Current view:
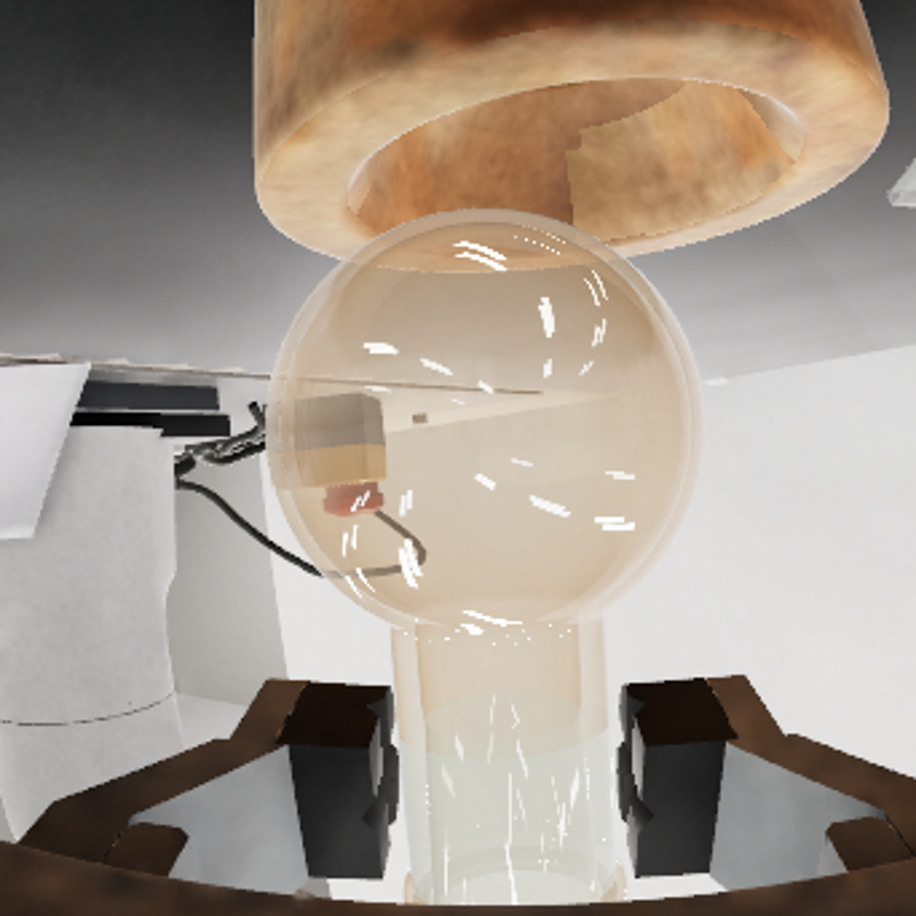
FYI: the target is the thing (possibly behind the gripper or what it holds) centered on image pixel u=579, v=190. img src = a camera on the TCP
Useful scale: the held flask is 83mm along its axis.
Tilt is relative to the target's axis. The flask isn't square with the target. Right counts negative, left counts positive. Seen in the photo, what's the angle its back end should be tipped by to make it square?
-3.8°
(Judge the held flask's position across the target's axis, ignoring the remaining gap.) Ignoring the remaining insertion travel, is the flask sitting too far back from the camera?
No.
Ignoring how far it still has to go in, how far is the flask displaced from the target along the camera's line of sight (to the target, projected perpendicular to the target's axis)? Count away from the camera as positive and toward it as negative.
-4.6 mm
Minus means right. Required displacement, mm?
-12.7 mm
